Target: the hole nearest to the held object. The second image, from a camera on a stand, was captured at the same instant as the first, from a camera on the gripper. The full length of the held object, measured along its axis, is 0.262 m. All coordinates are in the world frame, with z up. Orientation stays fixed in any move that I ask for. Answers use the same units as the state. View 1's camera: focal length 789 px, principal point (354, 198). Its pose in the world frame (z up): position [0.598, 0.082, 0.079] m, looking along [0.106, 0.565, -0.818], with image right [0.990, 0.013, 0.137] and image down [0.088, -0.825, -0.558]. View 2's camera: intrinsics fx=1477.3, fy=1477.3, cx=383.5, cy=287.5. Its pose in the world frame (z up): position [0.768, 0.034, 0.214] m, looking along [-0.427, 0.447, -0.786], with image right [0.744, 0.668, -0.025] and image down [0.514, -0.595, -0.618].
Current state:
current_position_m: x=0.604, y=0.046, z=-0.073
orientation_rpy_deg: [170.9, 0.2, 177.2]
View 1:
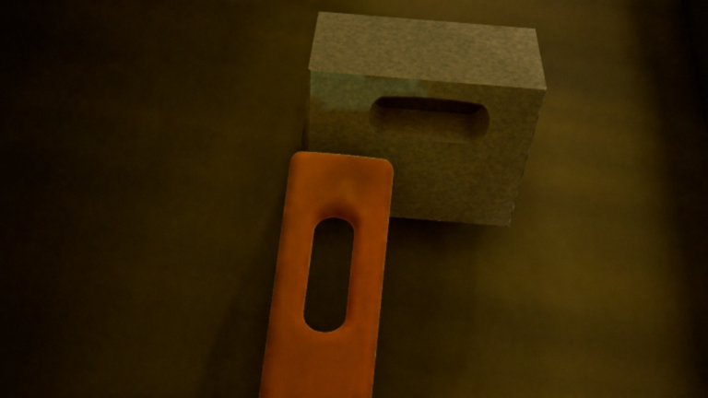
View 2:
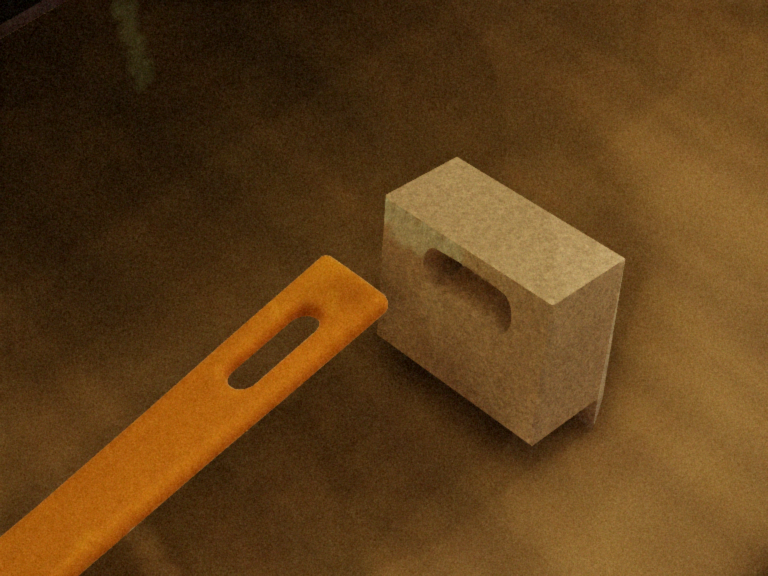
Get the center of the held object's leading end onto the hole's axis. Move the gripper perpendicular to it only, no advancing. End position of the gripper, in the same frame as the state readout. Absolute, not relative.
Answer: x=0.623, y=0.045, z=-0.072
